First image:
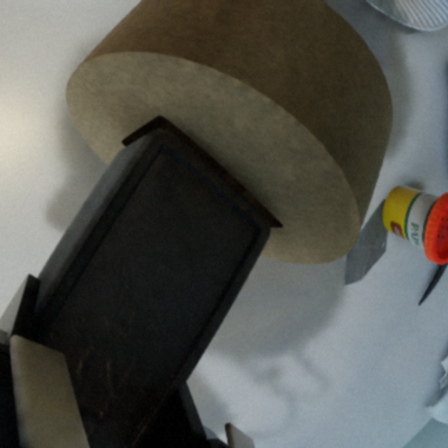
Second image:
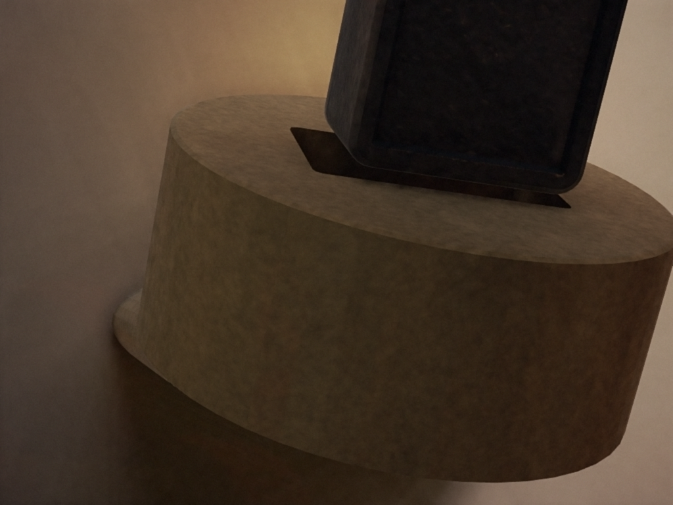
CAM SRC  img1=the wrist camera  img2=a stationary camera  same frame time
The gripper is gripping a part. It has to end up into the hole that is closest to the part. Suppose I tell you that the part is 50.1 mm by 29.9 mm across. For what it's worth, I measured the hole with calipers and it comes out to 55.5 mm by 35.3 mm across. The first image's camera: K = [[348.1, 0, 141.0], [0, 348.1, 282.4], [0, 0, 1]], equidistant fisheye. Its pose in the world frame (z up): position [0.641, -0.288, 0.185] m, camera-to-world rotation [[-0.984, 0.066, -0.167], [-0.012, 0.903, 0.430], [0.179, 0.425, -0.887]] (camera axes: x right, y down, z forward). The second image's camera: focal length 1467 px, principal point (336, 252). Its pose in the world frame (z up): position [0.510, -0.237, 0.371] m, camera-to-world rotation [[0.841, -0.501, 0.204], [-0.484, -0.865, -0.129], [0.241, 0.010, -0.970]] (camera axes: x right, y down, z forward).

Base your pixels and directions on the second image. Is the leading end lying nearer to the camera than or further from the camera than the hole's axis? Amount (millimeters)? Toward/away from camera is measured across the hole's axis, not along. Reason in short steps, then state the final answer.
The second image: leading end at (445, 163), hole at (426, 166)
The first image: leading end at (199, 180), hole at (200, 180)
Let g be the gap along the axis, d the offset away from the second image's camera, and s the offset to the right in the second image
s ≈ 3.8 mm
In the second image it looks 1.5 mm out along the axis: 0.97 g + 0.24 d = 1.5
In the first image it looks -0.3 mm across the axis (right is positive): -0.65 d - 0.76 s = -0.3
Solving: g = 2.5 mm, d = -4.0 mm
Final answer: 4.0 mm nearer
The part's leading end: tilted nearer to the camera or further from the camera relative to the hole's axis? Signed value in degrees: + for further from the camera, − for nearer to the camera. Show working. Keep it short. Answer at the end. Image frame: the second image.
If it were straight, the part would be seen about 77° from end-on
It's seen about 78° from end-on
Its back end leans 78 - 77 = 1° further from the camera, so its leading end points nearer to the camera
Final answer: -1
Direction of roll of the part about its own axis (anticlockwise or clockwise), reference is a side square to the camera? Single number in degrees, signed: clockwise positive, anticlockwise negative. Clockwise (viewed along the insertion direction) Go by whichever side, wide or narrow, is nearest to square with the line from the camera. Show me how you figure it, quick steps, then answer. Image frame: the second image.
Across its leading end, its midline runs from (338, 147) to (548, 178)
Square to the camera, that would run from (337, 139) to (554, 187)
So it's rolled about 18° anticlockwise
Final answer: -18
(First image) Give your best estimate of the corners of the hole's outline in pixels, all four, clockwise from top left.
(119, 142), (160, 114), (285, 227), (225, 226)
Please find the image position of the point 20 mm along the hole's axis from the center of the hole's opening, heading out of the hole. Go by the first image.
(171, 229)
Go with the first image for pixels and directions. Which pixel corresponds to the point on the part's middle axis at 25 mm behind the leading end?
(160, 244)
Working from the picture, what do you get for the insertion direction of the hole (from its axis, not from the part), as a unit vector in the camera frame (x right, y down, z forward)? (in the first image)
[0.51, -0.86, 0.07]
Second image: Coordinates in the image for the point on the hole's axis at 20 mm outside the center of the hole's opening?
(447, 75)
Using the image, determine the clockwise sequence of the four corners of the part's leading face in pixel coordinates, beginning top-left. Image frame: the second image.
(325, 129), (527, 160), (571, 198), (353, 166)
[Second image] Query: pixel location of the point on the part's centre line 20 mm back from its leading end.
(466, 70)
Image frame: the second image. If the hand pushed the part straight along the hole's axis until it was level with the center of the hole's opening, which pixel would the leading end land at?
(443, 174)
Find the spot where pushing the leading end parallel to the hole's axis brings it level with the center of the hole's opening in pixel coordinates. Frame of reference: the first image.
(203, 174)
